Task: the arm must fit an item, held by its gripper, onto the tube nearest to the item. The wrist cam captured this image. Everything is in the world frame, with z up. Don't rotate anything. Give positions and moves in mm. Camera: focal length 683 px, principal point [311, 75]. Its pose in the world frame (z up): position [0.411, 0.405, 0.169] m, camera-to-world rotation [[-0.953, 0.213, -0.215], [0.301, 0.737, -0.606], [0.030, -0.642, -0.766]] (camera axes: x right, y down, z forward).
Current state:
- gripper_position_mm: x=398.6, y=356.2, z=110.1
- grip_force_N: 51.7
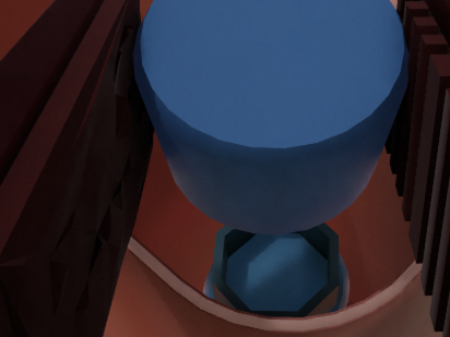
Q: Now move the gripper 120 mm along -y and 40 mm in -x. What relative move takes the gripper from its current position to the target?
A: x=-40.0, y=-120.0, z=0.0
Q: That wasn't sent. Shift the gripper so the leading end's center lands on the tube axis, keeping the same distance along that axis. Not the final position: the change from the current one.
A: x=0.4, y=1.8, z=0.0
